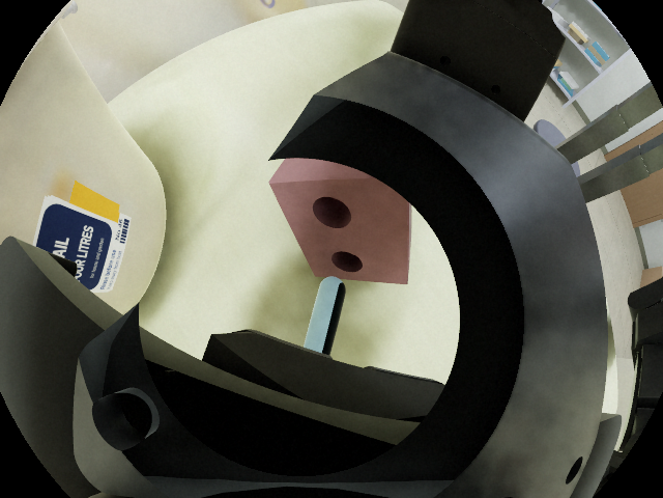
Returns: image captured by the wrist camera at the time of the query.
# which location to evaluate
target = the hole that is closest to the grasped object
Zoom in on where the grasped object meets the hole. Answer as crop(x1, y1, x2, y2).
crop(280, 250, 410, 380)
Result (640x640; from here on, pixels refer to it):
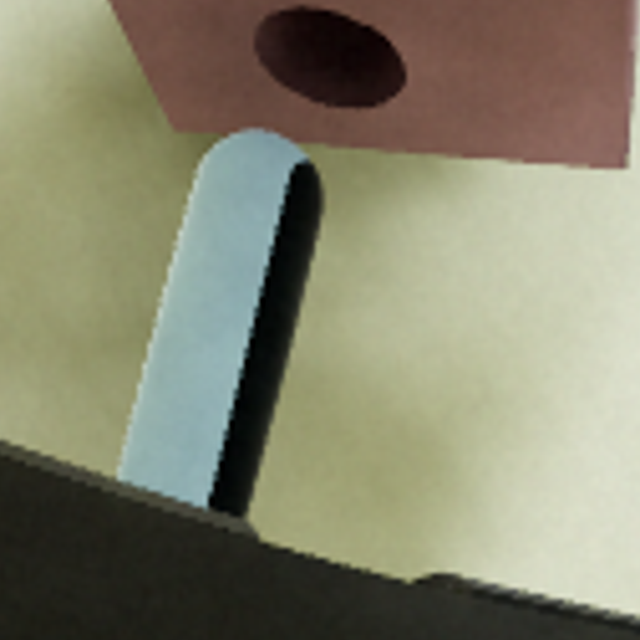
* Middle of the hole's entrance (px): (329, 60)
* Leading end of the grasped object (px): (271, 147)
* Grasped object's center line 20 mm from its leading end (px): (226, 307)
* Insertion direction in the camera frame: [0.25, -0.78, 0.58]
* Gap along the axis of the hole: 7.6 mm
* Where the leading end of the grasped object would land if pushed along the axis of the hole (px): (287, 88)

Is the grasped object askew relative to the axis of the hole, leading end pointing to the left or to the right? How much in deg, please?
1° left

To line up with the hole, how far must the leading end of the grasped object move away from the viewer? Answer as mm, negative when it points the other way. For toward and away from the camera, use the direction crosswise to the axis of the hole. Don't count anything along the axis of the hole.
-7.5

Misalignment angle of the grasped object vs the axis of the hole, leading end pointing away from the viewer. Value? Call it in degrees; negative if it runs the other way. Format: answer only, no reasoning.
9

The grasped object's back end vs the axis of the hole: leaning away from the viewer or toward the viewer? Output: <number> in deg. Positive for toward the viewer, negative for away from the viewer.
9
